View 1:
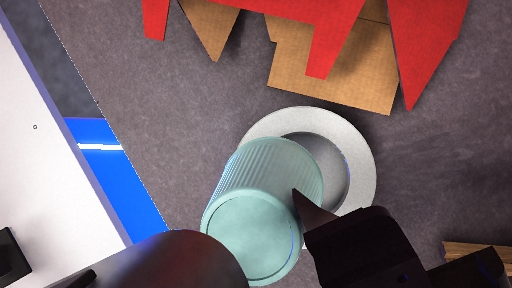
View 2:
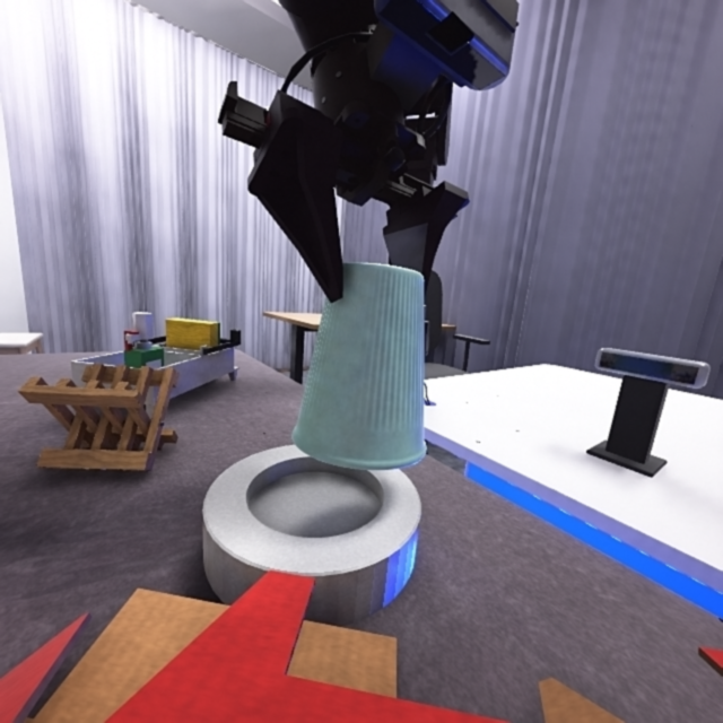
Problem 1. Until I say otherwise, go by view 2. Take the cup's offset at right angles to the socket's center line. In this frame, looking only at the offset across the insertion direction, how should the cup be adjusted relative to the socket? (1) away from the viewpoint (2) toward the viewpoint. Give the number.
2

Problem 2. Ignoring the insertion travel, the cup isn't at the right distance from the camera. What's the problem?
It's too far from the camera.

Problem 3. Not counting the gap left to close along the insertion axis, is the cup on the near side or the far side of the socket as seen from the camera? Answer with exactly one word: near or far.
far

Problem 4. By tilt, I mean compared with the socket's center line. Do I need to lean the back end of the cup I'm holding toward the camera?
Yes.

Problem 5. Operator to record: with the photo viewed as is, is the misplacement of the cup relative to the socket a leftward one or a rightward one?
Rightward

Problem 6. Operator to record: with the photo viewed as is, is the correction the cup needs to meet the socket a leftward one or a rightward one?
Leftward

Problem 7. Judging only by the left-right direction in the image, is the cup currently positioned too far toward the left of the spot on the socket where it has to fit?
No

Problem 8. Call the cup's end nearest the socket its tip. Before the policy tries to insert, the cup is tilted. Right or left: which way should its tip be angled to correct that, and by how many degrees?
Right, 2 degrees

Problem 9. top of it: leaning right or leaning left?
right

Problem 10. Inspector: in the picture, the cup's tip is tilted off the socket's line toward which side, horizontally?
Left
